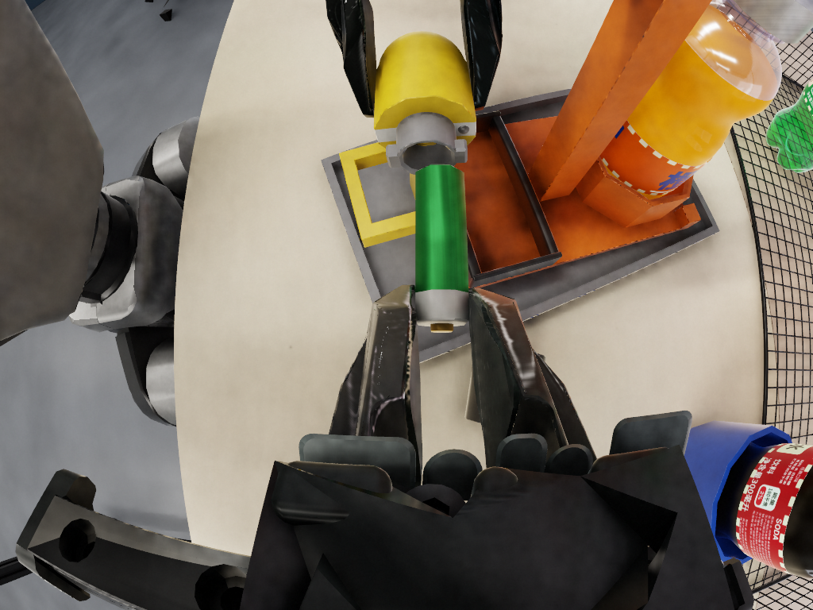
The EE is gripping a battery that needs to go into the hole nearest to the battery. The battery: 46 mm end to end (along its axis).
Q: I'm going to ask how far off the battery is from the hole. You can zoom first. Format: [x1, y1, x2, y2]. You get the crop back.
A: [290, 0, 640, 350]
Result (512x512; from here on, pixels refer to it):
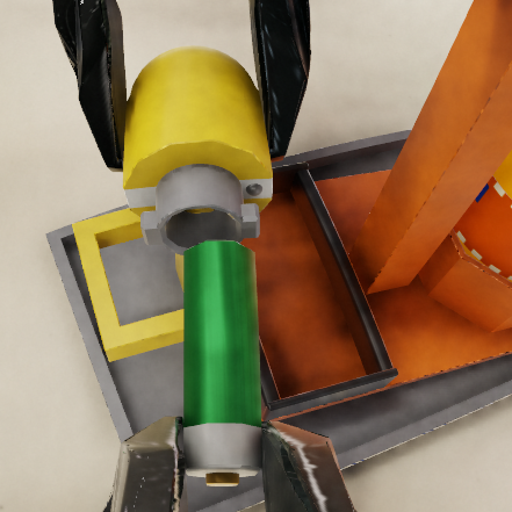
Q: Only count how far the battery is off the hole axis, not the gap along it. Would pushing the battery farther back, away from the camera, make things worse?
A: No
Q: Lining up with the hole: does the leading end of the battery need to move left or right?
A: left
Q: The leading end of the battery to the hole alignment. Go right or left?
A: left
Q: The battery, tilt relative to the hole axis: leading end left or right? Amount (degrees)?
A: 1.7° right
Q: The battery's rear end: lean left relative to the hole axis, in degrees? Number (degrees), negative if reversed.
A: 1.7
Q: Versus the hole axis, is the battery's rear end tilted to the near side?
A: no
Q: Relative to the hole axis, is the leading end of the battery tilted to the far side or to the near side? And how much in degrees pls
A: 6.1° to the near side
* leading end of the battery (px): [218, 255]
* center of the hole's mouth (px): [200, 233]
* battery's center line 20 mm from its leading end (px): [220, 348]
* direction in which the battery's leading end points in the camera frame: [0.01, -0.99, 0.16]
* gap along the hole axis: 10.7 mm
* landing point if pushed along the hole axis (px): [215, 214]
